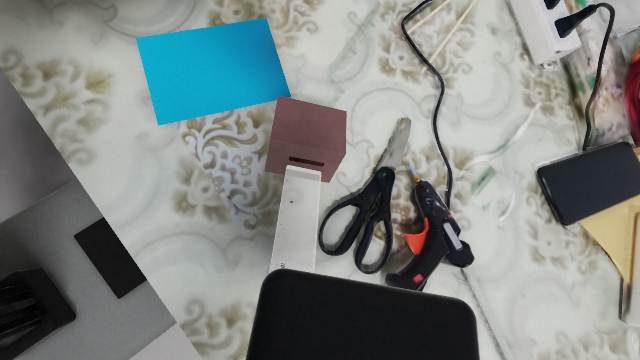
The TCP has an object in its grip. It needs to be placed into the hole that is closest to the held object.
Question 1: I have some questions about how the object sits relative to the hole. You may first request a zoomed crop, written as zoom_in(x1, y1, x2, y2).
zoom_in(210, 120, 370, 280)
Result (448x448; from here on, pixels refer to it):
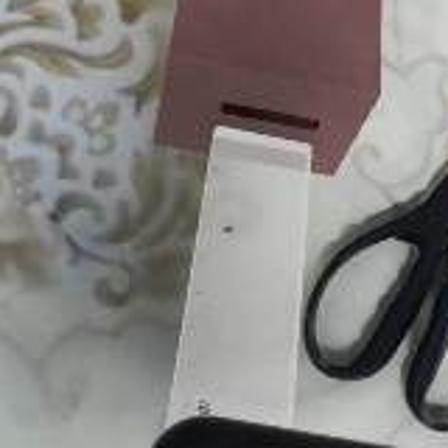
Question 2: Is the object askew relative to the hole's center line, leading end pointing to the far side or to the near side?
Far side
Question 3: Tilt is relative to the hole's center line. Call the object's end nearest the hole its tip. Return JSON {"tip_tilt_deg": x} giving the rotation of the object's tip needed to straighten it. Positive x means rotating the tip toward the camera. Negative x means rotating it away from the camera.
{"tip_tilt_deg": 5}
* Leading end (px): (262, 139)
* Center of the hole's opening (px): (270, 116)
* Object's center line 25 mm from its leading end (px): (255, 207)
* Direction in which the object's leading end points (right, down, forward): [0.06, -0.81, 0.59]
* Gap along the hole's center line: 8 mm
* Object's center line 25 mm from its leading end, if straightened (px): (255, 211)
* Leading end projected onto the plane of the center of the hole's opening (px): (265, 117)
